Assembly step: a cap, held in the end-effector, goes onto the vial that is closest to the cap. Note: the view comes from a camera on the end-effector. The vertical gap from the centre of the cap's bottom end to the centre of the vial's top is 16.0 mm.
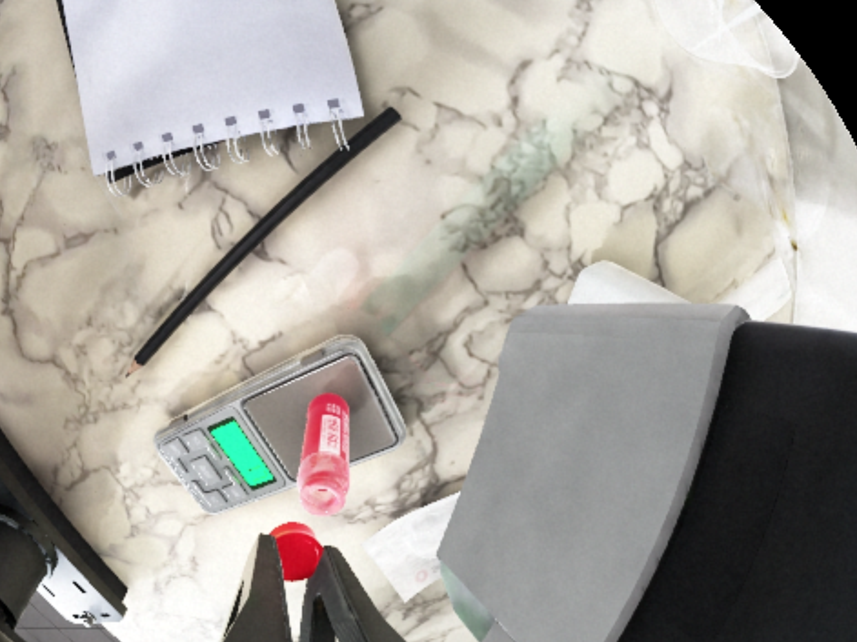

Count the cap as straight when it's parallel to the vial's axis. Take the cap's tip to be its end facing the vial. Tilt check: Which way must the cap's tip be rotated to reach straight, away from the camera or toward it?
The tip must be rotated 14° toward the camera.

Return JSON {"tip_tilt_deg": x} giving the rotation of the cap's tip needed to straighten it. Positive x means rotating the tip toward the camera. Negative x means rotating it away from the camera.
{"tip_tilt_deg": 14}

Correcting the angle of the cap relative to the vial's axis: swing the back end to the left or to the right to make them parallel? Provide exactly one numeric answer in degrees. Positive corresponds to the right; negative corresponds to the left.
-10

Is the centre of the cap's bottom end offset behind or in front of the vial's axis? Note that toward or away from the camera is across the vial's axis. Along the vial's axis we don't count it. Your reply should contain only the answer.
Behind

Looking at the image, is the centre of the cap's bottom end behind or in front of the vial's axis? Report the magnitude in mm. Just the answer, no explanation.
Behind, 5.1 mm

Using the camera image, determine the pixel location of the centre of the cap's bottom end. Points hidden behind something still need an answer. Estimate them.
(291, 542)

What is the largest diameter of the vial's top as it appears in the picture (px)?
46 px

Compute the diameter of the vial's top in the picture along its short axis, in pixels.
35 px

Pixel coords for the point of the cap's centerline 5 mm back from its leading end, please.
(292, 551)

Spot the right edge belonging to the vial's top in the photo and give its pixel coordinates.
(345, 503)

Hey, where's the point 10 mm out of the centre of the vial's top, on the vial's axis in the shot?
(320, 521)

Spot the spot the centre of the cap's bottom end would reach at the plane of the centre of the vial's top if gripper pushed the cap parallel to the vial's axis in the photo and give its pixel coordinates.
(296, 508)
